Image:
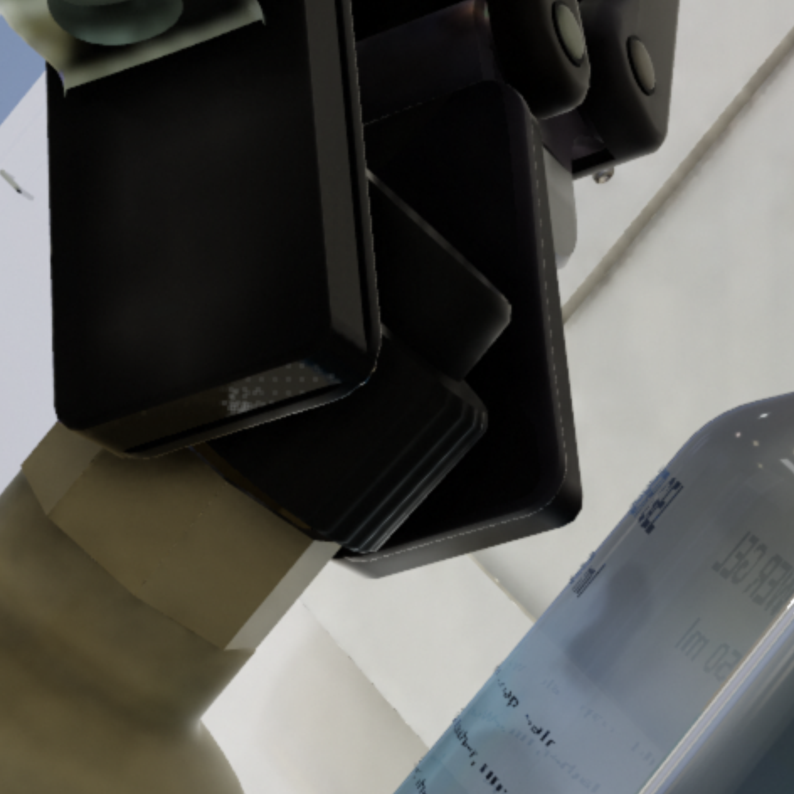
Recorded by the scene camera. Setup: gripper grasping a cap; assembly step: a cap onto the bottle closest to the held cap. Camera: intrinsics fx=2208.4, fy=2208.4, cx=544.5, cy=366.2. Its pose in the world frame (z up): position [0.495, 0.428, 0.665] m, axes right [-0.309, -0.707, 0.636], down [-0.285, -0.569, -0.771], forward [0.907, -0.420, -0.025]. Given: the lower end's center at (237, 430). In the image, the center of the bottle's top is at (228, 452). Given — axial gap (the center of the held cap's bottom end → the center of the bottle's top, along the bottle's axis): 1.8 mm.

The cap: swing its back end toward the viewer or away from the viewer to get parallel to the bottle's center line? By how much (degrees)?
Away, 1.2°

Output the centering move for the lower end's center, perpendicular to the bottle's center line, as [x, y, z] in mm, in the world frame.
[0.3, -0.7, 0.0]

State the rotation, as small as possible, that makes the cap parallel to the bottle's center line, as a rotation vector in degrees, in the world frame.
[-2, 2, 0]

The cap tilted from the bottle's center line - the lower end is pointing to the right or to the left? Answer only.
Left

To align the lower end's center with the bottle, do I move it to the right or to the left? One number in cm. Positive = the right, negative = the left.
0.05

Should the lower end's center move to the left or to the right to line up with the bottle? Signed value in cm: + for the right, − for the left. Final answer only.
0.05

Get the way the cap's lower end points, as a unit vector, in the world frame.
[0.04, 0.04, -1.00]

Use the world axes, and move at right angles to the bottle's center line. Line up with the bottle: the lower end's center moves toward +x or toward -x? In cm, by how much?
+x, 0.03 cm
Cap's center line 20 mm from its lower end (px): (419, 231)
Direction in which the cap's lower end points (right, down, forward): [-0.68, 0.73, 0.04]
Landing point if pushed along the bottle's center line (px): (222, 448)
